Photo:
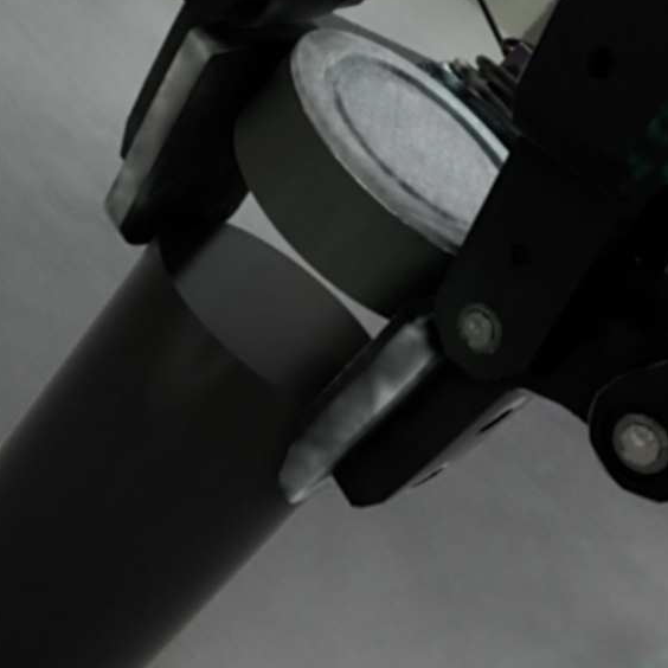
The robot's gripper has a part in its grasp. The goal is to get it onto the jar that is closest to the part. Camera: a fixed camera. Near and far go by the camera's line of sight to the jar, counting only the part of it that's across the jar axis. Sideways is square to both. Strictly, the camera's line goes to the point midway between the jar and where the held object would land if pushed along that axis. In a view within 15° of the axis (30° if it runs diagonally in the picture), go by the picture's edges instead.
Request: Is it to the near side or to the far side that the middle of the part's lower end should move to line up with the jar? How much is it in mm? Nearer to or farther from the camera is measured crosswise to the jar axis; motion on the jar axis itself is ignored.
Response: 0.5 mm to the near side
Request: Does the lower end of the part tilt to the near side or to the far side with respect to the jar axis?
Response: far side
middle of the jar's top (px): (281,311)
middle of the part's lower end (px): (362,210)
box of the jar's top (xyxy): [160, 214, 396, 422]
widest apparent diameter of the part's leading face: 311 px
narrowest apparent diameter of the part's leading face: 135 px
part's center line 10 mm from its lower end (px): (412,157)
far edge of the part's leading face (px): (401,165)
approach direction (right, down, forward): [-0.57, 0.71, 0.41]
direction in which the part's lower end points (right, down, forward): [-0.54, 0.62, 0.57]
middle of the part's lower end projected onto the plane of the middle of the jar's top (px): (280,308)
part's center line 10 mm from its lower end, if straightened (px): (411,151)
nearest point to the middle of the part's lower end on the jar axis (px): (363,213)
